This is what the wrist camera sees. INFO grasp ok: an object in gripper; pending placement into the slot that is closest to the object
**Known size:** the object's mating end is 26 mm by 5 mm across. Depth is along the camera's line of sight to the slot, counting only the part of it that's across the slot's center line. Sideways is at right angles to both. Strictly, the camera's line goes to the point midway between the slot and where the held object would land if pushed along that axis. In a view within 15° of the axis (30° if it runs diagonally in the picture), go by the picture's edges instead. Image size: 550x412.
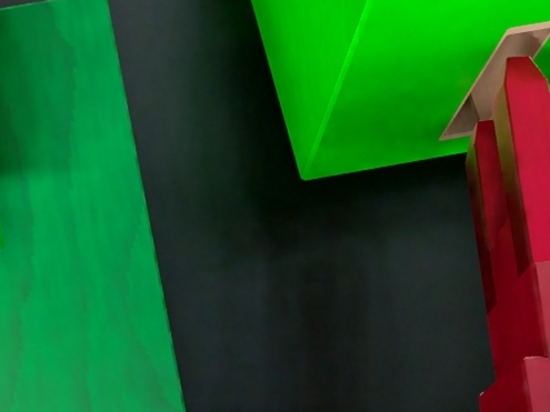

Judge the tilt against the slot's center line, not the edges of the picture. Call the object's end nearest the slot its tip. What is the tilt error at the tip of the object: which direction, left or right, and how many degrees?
Right, 10°
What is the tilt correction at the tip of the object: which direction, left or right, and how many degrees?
Left, 10°
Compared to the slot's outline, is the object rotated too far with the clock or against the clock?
against
